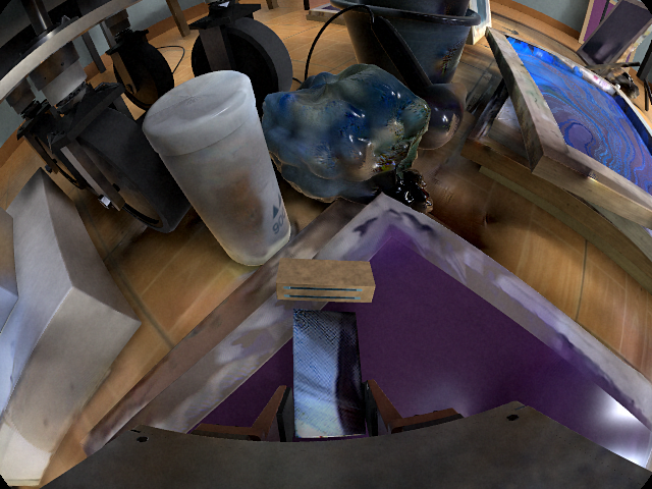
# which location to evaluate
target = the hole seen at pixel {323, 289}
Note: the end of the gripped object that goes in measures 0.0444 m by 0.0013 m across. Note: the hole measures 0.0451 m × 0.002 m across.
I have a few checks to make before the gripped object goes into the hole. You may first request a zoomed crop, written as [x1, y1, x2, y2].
[230, 259, 460, 489]
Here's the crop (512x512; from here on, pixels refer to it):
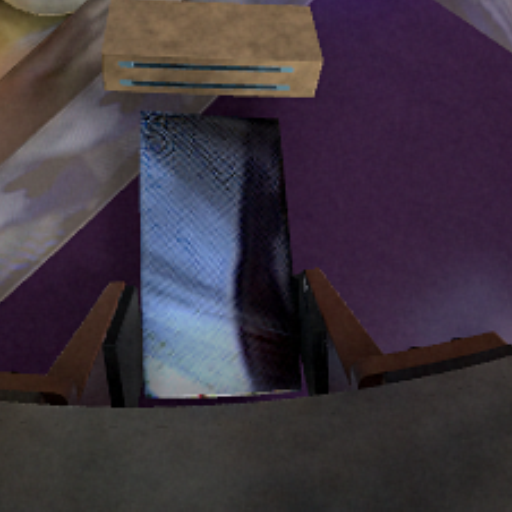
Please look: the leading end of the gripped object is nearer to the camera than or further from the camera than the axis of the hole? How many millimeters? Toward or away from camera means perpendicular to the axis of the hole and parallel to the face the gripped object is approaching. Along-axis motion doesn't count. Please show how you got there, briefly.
Leading end at (210, 113), hole at (206, 67)
Gap along the axis ≈ 3.3 mm
Pushed straight in, it lands at (209, 106)
Its miss has a component of 38.9 px further from the camera
Scale that way ≈ 2.29 px/mm
Offset = 38.9 / 2.29 = 17.0 mm
Final answer: Further, 17.0 mm
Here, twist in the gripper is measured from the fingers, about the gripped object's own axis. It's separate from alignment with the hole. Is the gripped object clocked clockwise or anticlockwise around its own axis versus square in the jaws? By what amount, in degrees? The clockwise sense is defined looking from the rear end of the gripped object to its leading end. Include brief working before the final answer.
Across its leading end, its midline runs from (139, 110) to (278, 115)
Square in the fingers, that would run from (140, 117) to (280, 108)
So it's rolled about 11° clockwise
Final answer: Clockwise, 11 degrees
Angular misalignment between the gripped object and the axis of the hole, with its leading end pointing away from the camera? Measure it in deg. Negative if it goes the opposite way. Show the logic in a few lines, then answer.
If it were straight, the gripped object would be seen about 47° from end-on
It's seen about 59° from end-on
Its rear end leans 59 - 47 = 12° further from the camera, so its leading end points nearer to the camera
Final answer: -12
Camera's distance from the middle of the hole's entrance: 18.4 cm
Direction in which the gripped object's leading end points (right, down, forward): [-0.05, -0.71, 0.70]
